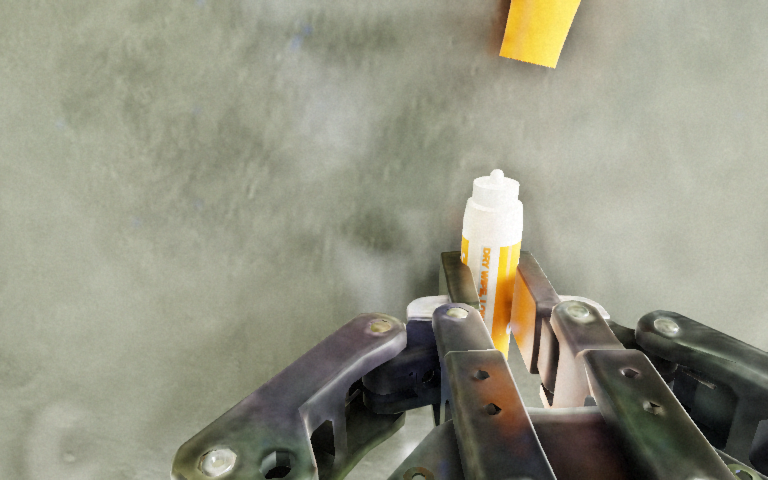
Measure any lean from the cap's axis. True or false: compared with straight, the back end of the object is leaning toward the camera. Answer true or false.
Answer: false
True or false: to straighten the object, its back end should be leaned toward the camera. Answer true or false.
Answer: true
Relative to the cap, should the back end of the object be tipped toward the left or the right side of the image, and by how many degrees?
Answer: Toward the left side, 11 degrees
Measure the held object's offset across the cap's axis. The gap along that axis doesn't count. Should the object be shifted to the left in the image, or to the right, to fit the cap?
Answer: It should be shifted to the left.
